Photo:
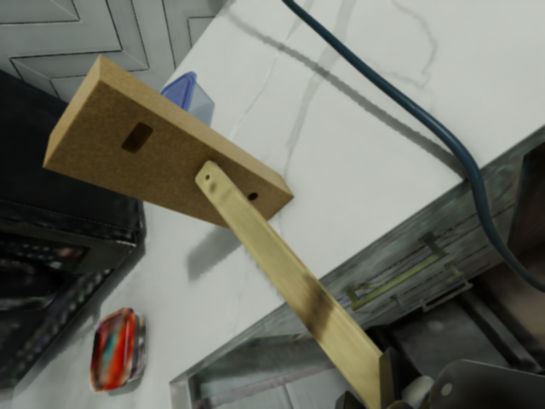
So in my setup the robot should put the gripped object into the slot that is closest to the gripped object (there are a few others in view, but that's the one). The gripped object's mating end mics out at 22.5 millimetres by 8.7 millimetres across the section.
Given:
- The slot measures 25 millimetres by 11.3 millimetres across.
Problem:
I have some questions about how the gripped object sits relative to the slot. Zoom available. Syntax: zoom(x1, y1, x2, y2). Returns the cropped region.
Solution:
zoom(160, 130, 290, 260)
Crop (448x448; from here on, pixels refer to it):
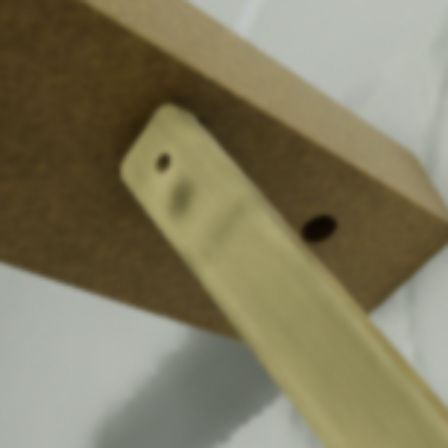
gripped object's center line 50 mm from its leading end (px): [248, 257]

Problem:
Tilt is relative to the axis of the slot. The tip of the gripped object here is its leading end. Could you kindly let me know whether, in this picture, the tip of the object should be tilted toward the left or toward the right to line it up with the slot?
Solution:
The tip should be tilted toward the right.

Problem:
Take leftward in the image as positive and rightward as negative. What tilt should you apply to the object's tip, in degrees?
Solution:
-12°
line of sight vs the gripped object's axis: 39°
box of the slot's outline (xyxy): [115, 106, 202, 186]

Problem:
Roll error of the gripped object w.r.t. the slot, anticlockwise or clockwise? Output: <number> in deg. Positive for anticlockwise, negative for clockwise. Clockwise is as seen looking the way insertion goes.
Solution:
0

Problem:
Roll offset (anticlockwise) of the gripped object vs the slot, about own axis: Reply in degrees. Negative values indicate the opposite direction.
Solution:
0
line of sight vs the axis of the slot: 41°

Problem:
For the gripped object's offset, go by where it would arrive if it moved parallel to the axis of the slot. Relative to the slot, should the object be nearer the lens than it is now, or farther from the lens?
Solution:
Farther
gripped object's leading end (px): [151, 138]

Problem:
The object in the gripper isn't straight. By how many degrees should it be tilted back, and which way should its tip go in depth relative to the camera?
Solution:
3°, tip toward the camera

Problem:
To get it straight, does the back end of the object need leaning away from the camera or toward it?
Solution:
Away from the camera
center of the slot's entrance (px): [159, 148]
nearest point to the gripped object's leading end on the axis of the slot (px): [161, 154]
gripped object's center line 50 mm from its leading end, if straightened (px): [204, 285]
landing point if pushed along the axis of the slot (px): [149, 132]
